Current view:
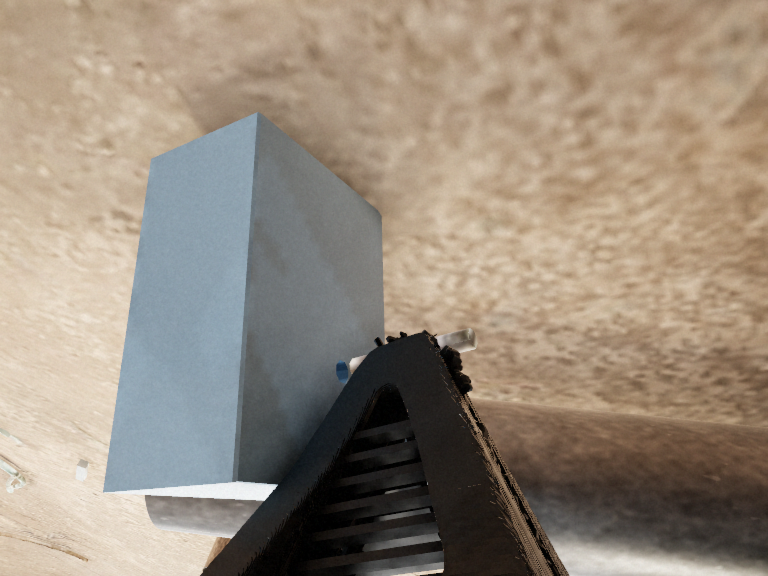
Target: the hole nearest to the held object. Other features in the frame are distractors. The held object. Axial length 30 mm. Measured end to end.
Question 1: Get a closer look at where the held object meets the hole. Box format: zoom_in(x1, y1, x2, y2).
zoom_in(300, 280, 500, 480)
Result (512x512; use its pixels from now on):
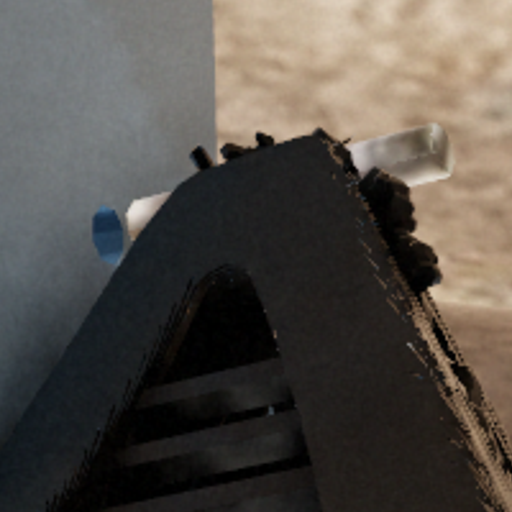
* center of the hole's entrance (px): (108, 234)
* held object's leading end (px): (138, 226)
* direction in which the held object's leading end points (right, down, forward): [-0.87, 0.27, 0.41]
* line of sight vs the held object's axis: 60.8°
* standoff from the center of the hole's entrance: 3.3 mm
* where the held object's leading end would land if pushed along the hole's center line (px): (107, 231)

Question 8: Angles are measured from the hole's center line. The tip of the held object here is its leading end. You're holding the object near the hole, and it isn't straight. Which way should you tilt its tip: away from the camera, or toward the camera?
away

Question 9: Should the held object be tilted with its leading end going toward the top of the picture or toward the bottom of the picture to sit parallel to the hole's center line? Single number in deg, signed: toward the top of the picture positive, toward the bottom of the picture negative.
3.9

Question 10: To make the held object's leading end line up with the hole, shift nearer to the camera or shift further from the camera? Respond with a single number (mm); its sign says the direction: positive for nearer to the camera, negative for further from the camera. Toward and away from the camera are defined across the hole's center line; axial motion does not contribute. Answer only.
-0.1
